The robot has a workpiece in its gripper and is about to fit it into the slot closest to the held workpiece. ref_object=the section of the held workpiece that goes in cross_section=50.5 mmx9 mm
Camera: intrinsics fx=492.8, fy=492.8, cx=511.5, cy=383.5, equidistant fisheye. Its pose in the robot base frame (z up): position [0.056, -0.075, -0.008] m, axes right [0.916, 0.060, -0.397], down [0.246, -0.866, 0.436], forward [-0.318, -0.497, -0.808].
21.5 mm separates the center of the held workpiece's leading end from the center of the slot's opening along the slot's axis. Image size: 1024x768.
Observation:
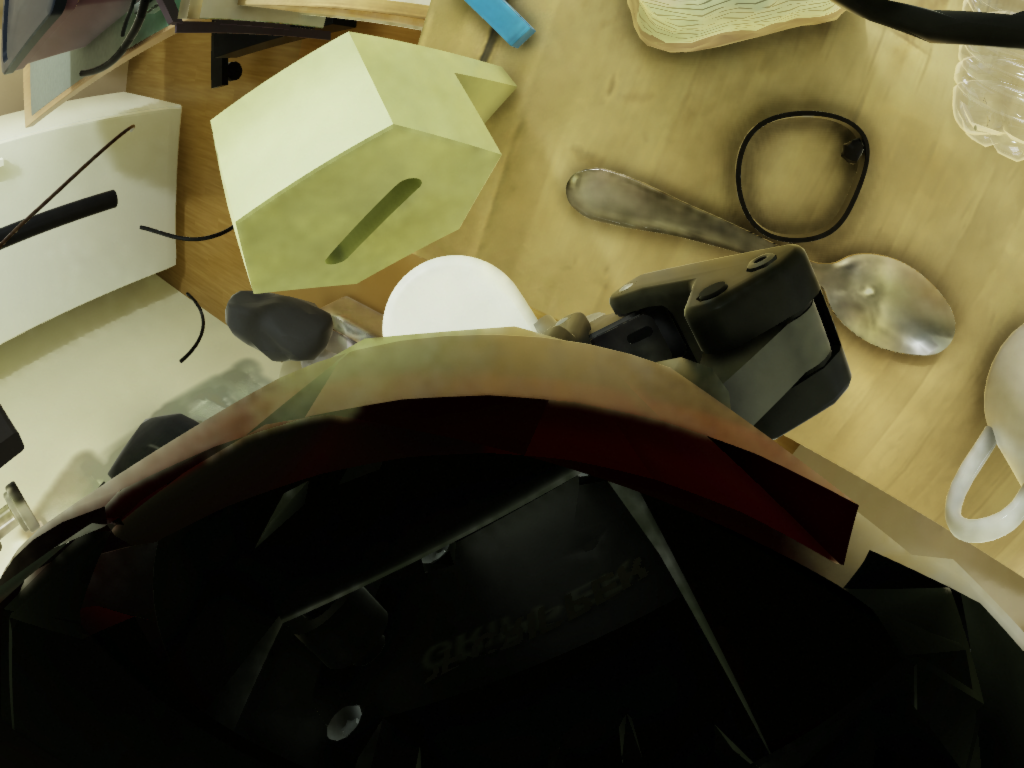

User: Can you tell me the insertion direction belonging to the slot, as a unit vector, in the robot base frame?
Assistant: [-0.63, 0.73, -0.26]
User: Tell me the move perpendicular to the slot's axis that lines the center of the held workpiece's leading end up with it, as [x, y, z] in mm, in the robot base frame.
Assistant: [-5.0, -2.1, 6.2]
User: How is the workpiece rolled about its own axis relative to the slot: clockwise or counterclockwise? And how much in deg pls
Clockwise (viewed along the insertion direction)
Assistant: Clockwise, 29 degrees
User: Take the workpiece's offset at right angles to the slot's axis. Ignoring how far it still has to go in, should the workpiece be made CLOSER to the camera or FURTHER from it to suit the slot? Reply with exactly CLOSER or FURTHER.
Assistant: CLOSER
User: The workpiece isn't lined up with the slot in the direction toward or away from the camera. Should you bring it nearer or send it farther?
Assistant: Nearer
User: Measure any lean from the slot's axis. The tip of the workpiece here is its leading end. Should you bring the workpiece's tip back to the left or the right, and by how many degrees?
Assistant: The right, 9°
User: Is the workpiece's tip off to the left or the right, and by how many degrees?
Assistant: The left, 9°
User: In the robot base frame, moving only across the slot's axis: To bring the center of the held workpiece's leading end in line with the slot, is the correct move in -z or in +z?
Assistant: +z
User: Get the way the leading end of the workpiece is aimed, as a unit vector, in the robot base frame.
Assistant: [-0.64, 0.77, 0.00]
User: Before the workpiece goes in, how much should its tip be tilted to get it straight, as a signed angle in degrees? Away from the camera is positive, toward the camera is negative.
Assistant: +13°
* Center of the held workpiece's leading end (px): [414, 268]
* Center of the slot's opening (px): [369, 224]
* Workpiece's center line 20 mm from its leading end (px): [446, 317]
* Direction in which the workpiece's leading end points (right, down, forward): [-0.54, -0.82, -0.18]
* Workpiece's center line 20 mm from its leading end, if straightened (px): [438, 319]
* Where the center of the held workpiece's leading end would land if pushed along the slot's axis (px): [391, 216]
